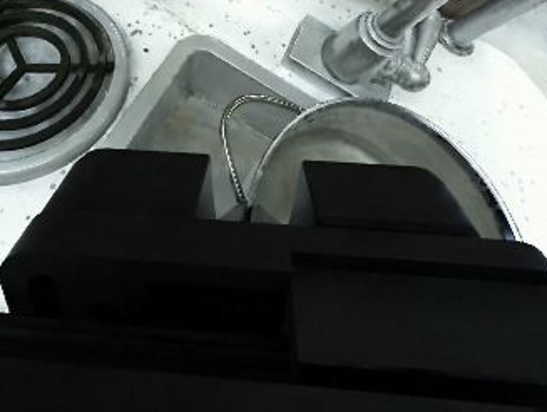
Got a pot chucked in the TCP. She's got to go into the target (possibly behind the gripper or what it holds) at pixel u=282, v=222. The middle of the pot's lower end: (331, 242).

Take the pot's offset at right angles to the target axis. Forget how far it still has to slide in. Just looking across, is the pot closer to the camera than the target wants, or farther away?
farther away
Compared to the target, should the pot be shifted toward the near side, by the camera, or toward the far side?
Toward the near side, 15.6 mm.
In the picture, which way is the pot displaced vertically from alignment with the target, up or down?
Down
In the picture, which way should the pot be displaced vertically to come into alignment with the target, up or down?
Up
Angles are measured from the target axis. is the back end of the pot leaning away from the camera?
no
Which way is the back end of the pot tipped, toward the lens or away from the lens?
Toward the lens
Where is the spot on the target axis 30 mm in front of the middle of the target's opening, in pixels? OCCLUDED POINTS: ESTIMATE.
(302, 222)
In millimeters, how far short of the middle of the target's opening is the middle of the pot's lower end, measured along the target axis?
Hard to tell from this far: about 23 to 50 mm. A closer look would help.
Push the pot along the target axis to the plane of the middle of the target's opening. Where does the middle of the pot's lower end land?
(305, 239)
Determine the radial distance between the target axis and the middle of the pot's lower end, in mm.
17.8
